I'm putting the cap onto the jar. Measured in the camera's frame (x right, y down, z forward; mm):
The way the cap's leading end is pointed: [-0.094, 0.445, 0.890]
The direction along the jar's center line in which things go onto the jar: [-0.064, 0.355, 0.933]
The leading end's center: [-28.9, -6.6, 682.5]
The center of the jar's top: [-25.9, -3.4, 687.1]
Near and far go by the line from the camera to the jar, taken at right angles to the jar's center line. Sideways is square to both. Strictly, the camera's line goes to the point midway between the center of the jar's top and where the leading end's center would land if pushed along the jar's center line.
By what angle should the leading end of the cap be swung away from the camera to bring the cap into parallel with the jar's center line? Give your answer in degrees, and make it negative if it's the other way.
6
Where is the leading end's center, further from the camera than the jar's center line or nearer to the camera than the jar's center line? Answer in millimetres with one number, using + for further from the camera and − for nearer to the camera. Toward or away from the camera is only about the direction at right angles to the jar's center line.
1
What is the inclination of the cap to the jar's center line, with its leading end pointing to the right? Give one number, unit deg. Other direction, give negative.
-1
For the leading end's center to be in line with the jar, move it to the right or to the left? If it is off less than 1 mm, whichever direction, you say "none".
Right
